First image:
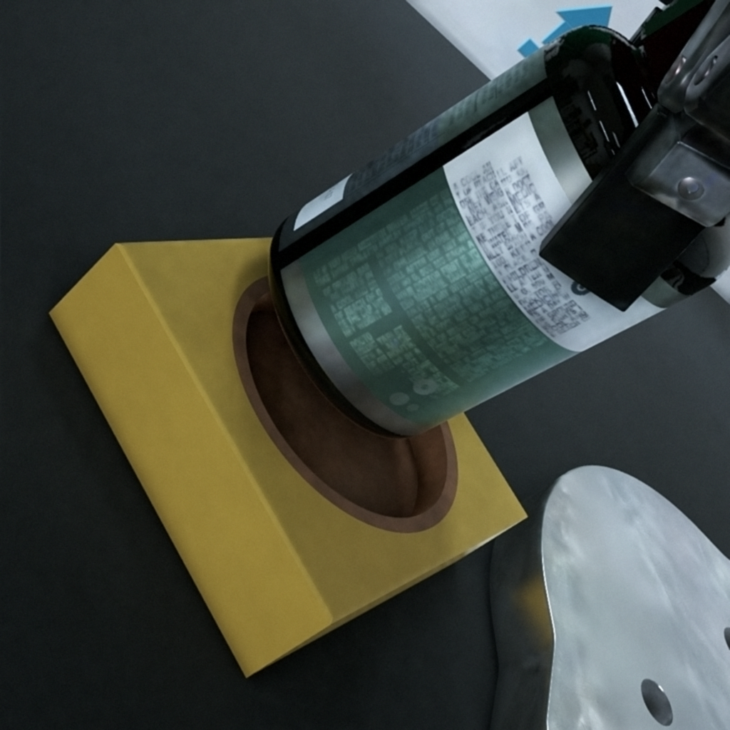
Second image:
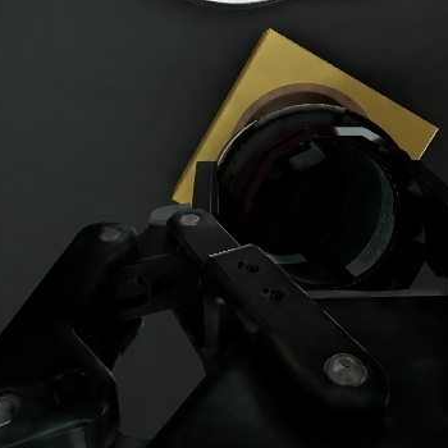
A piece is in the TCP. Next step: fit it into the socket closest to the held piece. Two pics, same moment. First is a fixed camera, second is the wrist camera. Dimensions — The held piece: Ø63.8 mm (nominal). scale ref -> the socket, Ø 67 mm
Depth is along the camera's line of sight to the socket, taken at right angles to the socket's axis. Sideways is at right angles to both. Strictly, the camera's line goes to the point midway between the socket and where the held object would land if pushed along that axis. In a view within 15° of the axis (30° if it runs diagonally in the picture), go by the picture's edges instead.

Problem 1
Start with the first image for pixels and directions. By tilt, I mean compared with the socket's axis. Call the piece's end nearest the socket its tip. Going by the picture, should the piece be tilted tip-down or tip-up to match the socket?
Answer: tip-down

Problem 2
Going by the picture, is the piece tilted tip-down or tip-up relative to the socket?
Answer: tip-up

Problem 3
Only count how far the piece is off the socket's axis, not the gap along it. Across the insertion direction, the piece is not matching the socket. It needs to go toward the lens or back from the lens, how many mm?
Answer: Toward the lens, 10 mm.

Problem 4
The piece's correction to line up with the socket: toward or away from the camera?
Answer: Toward

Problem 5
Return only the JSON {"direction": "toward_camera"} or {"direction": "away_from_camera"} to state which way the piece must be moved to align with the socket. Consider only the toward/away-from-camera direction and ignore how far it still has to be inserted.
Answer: {"direction": "toward_camera"}

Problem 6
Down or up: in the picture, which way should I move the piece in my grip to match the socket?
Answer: down

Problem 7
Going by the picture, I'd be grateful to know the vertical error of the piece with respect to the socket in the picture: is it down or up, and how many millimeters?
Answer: Up, 14 mm

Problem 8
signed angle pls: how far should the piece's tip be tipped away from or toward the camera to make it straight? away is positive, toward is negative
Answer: +2.4°

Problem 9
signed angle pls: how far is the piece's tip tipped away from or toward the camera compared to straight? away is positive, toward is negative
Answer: -2.4°

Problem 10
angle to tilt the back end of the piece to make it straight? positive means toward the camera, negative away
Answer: +2.4°
